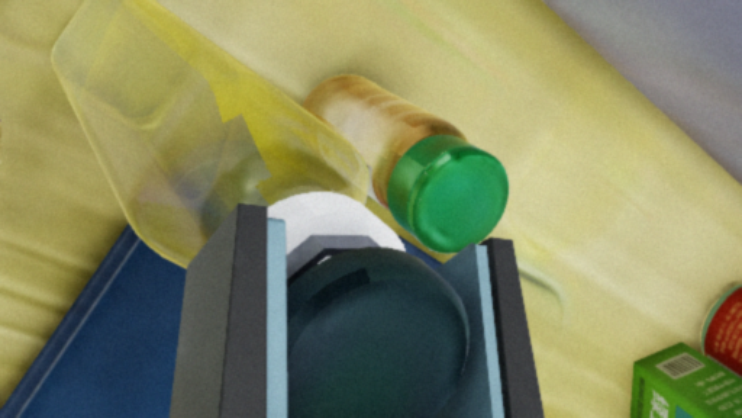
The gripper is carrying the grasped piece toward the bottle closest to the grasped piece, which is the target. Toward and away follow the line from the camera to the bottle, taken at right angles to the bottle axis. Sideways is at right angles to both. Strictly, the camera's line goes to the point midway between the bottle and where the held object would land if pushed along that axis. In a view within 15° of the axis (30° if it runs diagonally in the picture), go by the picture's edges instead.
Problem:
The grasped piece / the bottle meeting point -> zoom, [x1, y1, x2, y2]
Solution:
[190, 88, 520, 418]
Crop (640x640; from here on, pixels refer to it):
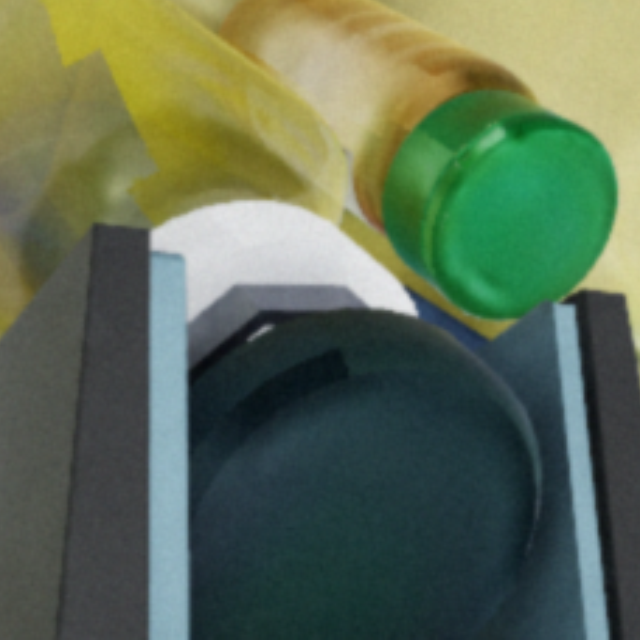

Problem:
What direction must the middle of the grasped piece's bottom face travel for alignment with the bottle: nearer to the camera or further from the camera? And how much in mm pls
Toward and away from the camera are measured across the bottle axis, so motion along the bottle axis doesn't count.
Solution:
0 mm

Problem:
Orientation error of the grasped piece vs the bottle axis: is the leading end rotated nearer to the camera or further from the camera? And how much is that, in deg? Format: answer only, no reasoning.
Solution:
further, 6°

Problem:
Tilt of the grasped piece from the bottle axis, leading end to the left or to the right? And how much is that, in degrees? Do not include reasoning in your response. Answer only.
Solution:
right, 1°

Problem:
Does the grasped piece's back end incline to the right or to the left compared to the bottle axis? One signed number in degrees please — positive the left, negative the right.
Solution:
1

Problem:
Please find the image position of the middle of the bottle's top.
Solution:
(289, 448)

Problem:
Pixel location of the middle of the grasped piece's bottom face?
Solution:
(323, 491)

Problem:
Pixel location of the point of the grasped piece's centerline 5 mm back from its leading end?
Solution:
(345, 520)

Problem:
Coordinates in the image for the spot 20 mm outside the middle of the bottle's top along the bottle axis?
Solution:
(398, 579)

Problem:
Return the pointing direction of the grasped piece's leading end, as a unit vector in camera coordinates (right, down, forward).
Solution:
[-0.36, -0.30, 0.88]

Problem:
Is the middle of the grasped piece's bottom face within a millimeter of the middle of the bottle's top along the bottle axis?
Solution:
no

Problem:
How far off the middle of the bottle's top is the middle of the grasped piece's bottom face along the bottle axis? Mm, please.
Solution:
7 mm

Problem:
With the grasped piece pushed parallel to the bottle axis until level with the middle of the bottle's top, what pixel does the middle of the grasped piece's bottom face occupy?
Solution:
(289, 450)

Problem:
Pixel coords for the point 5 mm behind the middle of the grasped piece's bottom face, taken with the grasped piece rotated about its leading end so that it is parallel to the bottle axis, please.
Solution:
(350, 523)
